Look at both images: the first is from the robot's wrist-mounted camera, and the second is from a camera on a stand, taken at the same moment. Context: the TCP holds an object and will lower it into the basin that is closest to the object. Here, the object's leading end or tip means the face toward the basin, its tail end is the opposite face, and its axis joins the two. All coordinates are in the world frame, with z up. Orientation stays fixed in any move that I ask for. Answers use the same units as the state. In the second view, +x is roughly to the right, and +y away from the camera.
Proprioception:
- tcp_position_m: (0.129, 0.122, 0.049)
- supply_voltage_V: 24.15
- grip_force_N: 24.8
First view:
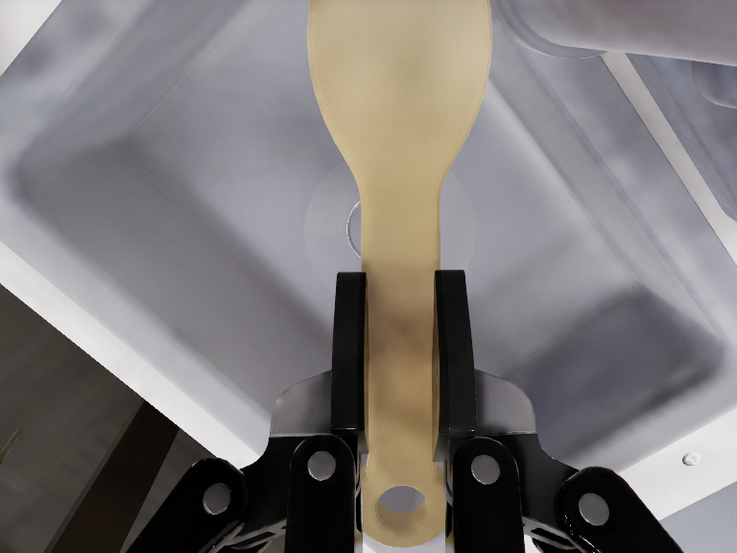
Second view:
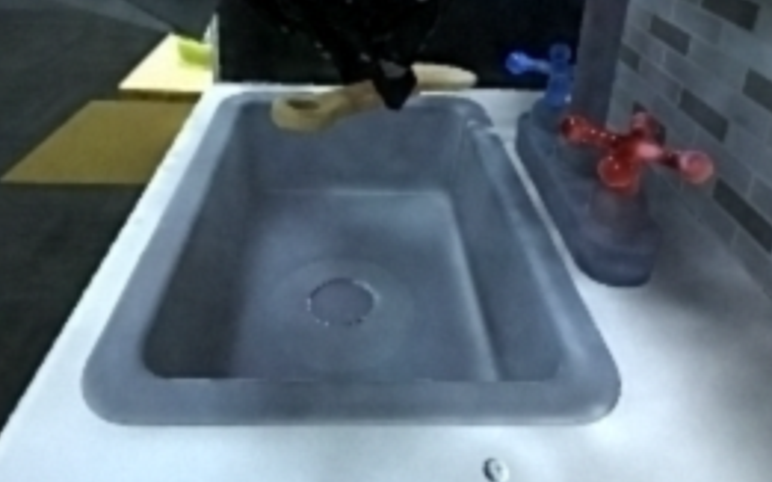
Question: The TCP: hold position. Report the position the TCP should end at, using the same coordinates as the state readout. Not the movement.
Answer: (0.129, 0.122, 0.049)
